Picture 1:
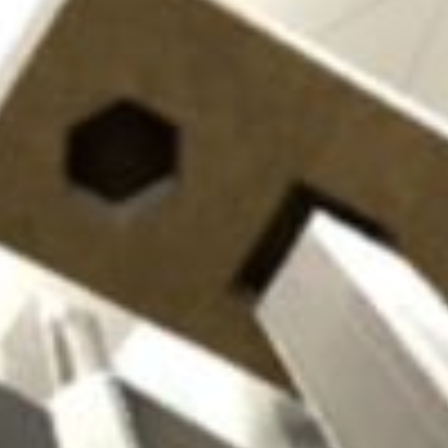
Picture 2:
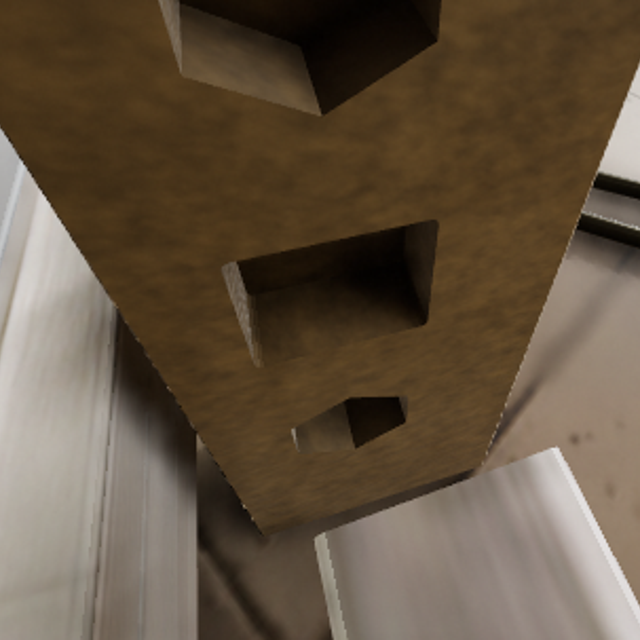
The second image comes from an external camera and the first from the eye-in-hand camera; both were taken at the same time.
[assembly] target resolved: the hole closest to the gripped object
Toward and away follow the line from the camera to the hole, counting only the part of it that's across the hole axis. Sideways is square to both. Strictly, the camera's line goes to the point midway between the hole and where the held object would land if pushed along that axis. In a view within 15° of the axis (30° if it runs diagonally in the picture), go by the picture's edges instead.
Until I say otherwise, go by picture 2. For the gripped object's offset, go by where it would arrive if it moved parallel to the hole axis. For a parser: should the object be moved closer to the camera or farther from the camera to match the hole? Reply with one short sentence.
It should be moved farther from the camera.
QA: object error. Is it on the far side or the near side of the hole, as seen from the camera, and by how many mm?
Near side, 4.4 mm
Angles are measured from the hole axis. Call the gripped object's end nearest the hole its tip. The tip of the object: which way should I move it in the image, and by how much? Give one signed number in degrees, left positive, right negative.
-2°
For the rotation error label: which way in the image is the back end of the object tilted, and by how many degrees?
Right, 2°
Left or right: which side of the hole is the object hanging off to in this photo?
right
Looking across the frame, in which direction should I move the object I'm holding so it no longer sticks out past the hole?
To the left.
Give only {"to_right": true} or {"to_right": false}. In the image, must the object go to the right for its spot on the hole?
{"to_right": false}
